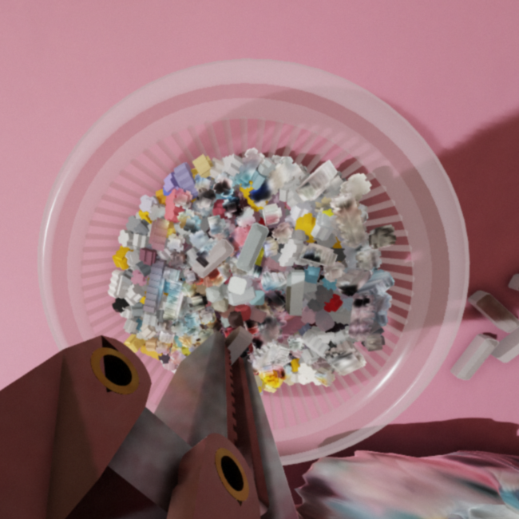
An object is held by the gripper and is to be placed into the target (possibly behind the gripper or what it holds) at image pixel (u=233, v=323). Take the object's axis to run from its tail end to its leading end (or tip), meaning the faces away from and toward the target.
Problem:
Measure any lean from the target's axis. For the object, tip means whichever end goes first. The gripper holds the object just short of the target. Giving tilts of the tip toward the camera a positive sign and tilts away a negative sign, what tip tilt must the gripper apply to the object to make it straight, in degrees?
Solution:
+4°
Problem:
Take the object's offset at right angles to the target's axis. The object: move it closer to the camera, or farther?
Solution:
Closer
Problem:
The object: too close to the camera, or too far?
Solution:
Too far
